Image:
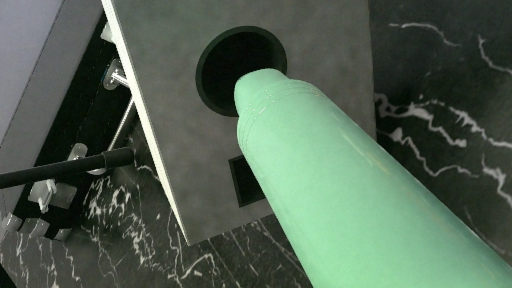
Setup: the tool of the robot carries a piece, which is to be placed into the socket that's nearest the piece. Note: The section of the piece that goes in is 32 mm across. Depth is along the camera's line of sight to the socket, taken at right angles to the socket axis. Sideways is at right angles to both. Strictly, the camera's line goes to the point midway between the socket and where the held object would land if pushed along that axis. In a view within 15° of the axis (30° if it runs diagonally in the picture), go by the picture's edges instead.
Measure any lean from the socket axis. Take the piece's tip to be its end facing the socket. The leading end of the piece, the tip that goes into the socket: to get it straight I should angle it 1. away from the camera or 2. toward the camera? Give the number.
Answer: 2
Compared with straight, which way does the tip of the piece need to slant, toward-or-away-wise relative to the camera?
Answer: Toward the camera
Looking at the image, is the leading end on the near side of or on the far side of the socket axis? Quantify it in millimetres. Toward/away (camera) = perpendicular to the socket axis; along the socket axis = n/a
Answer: 2 mm to the near side
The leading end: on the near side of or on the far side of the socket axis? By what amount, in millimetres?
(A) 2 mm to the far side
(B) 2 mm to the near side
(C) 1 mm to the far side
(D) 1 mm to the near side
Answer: B
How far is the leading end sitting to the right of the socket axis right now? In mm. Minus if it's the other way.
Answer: 0
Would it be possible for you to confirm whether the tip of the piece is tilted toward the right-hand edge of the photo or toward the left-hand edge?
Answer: It is tilted toward the right-hand edge.
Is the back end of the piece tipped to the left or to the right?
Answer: left
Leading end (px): (255, 88)
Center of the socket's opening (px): (242, 73)
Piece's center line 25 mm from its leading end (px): (275, 113)
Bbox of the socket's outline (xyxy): [201, 31, 281, 111]
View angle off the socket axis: 30°
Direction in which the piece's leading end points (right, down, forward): [-0.26, -0.42, 0.87]
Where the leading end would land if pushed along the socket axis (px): (239, 70)
